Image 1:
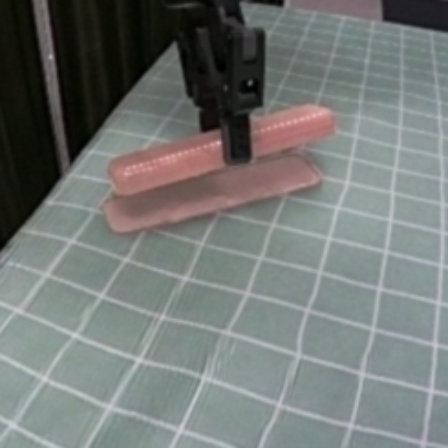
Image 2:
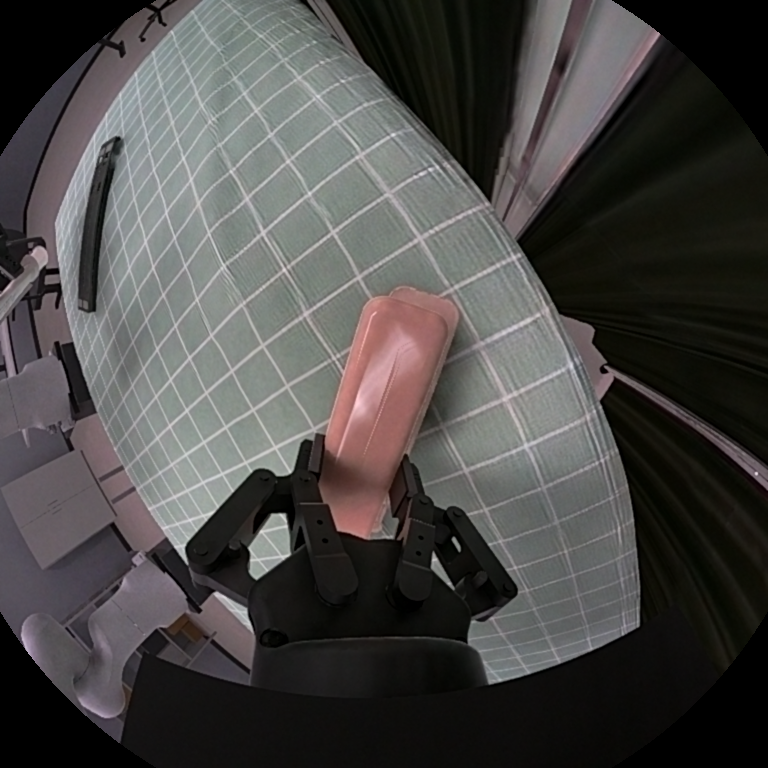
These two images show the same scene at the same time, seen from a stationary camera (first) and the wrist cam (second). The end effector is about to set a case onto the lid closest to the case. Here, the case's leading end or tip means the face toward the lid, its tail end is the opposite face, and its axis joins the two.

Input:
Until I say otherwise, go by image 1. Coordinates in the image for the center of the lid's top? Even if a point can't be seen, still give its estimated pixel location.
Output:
(216, 187)

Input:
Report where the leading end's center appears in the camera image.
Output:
(228, 157)

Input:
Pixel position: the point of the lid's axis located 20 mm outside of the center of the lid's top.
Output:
(217, 169)

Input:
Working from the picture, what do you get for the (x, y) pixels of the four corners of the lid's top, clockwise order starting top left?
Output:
(98, 197), (299, 148), (327, 177), (112, 234)

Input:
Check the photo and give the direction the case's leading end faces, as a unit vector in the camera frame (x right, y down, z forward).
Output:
[0.23, 0.94, 0.24]

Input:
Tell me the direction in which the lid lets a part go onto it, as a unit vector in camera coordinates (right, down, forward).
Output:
[0.08, 0.81, 0.58]

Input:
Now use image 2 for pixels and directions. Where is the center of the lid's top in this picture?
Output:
(384, 430)

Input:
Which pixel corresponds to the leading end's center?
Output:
(357, 456)

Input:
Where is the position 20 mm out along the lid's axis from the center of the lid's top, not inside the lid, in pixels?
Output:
(376, 442)

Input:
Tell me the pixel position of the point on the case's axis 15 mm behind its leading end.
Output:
(358, 469)

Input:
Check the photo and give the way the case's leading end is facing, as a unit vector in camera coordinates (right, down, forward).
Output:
[-0.12, -0.31, 0.94]

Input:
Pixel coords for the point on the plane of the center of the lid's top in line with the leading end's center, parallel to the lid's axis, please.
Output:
(373, 433)

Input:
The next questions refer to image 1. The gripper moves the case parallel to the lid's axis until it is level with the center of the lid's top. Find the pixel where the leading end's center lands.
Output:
(226, 190)

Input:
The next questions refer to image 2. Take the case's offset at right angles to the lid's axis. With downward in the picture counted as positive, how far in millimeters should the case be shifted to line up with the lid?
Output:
-3.8 mm

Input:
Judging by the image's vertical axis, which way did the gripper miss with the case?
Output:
Down

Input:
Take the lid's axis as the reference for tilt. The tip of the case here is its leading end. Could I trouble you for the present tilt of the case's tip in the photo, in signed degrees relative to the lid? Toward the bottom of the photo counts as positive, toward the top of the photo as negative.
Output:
-3°

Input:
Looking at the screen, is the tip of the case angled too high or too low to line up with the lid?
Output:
Too high

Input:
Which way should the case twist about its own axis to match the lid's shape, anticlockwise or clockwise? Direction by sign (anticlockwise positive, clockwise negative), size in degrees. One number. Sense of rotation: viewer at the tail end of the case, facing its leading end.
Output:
1

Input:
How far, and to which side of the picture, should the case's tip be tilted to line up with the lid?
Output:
22° to the right

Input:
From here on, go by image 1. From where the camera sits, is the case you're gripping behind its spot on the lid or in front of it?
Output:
In front
